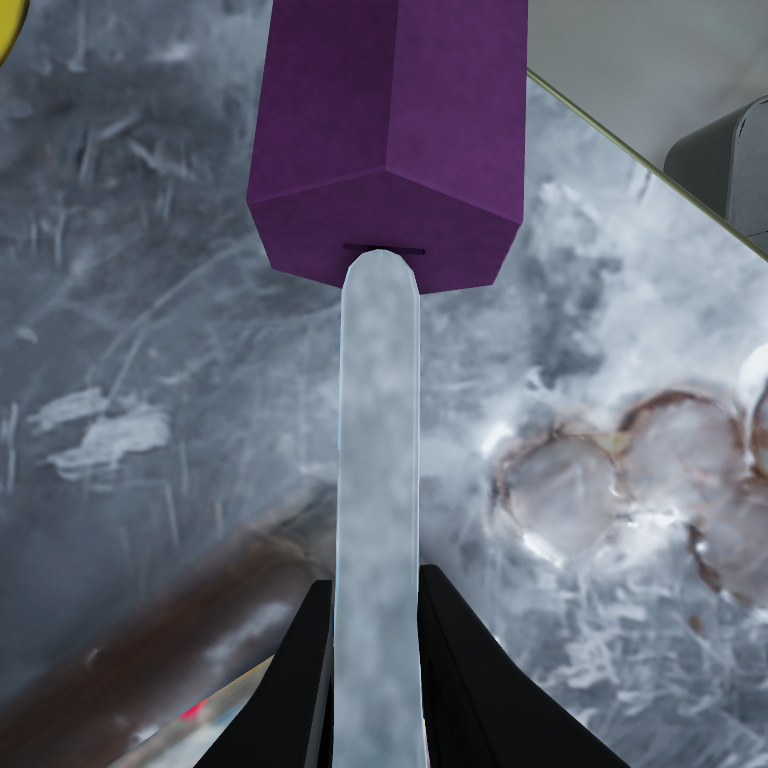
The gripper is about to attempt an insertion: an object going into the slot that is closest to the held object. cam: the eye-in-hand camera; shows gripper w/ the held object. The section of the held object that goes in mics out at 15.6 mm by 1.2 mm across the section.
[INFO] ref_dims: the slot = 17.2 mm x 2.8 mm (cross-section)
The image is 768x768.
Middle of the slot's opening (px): (383,249)
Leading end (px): (381,250)
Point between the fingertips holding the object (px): (375,597)
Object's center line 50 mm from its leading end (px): (378,504)
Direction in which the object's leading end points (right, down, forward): [0.01, -0.98, 0.18]
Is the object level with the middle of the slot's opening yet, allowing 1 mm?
Yes
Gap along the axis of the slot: 0.6 mm
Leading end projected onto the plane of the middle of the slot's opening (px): (381,248)
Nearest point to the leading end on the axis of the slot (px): (383,251)
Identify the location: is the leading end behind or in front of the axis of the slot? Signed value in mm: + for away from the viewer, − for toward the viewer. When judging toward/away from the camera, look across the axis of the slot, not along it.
-0.4
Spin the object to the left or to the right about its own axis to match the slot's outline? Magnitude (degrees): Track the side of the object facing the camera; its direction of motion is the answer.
Left, 8 deg
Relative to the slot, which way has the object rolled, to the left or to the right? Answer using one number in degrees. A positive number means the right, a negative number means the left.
8
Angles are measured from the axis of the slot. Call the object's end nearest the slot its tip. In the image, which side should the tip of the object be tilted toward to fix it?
Right
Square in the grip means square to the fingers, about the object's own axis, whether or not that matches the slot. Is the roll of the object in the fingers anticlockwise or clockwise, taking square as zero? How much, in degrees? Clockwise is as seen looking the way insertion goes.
Clockwise, 6 deg
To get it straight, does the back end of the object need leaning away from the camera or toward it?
Toward the camera
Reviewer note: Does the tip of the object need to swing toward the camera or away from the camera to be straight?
The tip needs to swing 3° away from the camera.
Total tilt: 5 deg
